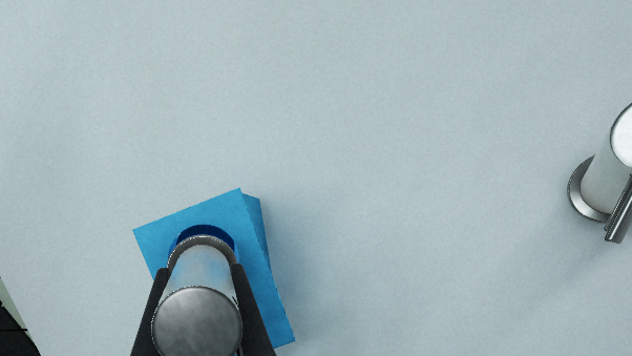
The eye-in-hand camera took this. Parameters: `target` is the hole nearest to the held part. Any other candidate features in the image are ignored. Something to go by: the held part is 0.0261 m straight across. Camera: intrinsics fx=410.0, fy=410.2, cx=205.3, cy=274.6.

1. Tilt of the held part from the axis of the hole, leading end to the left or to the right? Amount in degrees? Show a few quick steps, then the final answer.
Leading end at [202, 270]
50 mm back along its center line: [198, 310]
If it were straight, that would be at [197, 305]
The difference has a component of 1.1 px to the right
At about 4.06 px/mm, that's 1.1 / 4.06 = 0.3 mm
Its tail end leans asin(0.3 / 50) = 0° that way
So: 0°
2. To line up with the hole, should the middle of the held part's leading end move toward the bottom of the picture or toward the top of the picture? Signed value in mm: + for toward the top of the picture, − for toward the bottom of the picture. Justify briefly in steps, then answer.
Leading end at [202, 270], hole at [203, 260]
Gap along the axis ≈ 11.3 mm
Pushed straight in, it lands at [203, 265]
Its miss has a component of 4.8 px toward the bottom of the picture
Scale that way ≈ 2.52 px/mm
Offset = 4.8 / 2.52 = 1.9 mm
So: 1.9
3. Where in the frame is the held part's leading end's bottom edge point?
[202, 304]
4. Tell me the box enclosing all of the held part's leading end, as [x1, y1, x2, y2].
[167, 234, 238, 304]
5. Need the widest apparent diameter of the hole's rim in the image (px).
71 px
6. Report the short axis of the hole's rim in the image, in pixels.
70 px
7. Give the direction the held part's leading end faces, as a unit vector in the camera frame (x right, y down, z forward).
[0.01, -0.21, 0.98]
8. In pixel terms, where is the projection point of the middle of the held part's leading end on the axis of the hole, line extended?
[202, 264]
